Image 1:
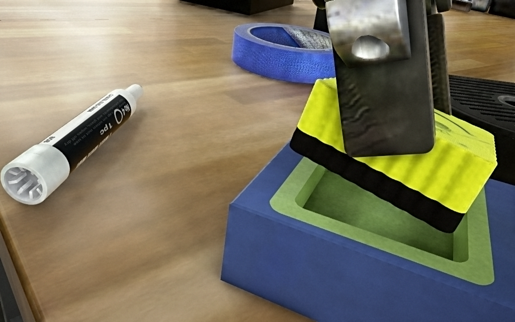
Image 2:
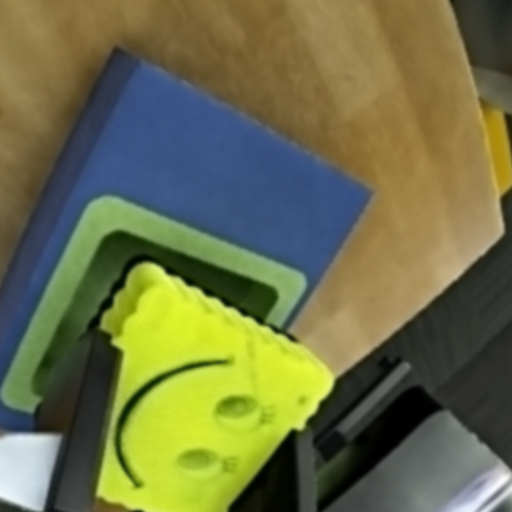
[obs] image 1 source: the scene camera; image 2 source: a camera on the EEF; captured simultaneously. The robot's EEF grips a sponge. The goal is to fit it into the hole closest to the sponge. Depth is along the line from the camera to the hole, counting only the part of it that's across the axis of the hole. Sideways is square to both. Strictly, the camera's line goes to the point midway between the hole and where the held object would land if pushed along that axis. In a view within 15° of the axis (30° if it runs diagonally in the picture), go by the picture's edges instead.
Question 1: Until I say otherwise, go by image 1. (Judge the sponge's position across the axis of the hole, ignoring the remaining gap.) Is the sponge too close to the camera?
Yes.
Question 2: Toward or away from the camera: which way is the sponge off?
Toward the camera
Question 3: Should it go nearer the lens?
No
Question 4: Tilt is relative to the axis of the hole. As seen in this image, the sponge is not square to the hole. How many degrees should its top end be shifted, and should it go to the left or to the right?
9 degrees, to the left
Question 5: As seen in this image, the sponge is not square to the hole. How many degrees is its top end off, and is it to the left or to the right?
9 degrees, to the right
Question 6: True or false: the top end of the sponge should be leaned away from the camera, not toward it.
False
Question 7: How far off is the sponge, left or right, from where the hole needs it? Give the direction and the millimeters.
4.0 mm left
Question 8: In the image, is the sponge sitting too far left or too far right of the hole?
Left
